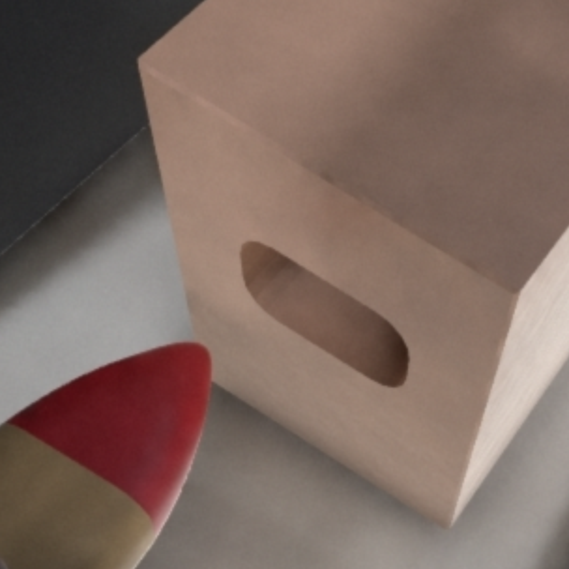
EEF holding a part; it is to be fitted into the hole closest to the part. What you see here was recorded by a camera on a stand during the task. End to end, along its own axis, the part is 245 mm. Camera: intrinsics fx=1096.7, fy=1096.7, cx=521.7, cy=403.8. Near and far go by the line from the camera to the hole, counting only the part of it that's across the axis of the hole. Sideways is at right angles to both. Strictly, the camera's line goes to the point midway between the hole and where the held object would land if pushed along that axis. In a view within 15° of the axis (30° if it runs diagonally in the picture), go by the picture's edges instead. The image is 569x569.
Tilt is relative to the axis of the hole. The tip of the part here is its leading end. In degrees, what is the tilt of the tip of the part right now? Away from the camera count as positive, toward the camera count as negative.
+5°

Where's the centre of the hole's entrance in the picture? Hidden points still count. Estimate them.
(323, 316)

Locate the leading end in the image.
(201, 349)

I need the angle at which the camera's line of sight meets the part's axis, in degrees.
65°

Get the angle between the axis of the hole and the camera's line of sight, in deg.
65°

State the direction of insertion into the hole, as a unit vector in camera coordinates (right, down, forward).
[0.51, -0.73, 0.46]

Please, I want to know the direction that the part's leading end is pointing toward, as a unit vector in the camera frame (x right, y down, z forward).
[0.47, -0.70, 0.54]

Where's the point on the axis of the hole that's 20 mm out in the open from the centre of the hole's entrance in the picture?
(238, 416)

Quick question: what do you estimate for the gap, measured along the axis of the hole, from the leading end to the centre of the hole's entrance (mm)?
16.1 mm

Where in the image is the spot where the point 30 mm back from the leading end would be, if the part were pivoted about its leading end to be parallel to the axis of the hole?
(48, 518)

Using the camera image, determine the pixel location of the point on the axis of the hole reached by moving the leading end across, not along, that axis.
(256, 395)

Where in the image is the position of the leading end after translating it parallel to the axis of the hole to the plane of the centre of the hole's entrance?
(273, 271)
